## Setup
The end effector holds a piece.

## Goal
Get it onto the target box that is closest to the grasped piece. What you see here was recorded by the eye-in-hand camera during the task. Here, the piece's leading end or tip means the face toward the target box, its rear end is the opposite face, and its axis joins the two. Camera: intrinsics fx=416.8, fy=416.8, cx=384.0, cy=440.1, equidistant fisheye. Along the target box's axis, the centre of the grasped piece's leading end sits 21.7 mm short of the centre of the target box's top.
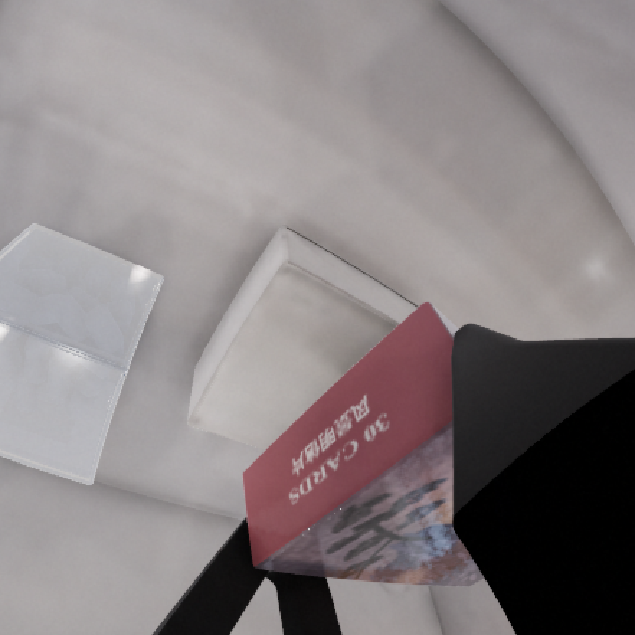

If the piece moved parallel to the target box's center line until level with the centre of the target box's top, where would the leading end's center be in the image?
(416, 398)
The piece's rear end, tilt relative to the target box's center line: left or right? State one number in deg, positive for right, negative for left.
1.4
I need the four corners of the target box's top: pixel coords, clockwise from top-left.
(286, 257), (588, 451), (496, 520), (183, 426)
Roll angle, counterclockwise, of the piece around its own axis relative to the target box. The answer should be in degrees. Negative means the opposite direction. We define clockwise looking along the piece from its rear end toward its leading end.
-6.8
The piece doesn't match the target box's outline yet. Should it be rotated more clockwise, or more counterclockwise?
It should be rotated more counterclockwise.
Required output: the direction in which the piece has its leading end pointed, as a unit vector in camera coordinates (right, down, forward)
[-0.27, -0.77, 0.58]
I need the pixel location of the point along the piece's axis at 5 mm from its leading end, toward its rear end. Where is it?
(446, 472)
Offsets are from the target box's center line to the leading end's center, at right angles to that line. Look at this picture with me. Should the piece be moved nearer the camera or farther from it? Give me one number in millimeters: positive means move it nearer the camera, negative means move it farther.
-22.8 mm
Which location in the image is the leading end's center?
(439, 456)
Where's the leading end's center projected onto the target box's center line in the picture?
(457, 495)
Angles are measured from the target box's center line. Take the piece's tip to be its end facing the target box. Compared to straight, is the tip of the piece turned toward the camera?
Yes
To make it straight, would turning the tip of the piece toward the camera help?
No
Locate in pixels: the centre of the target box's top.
(436, 442)
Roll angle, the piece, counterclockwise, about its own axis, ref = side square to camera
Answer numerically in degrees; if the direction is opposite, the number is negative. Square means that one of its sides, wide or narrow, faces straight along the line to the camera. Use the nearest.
23.0
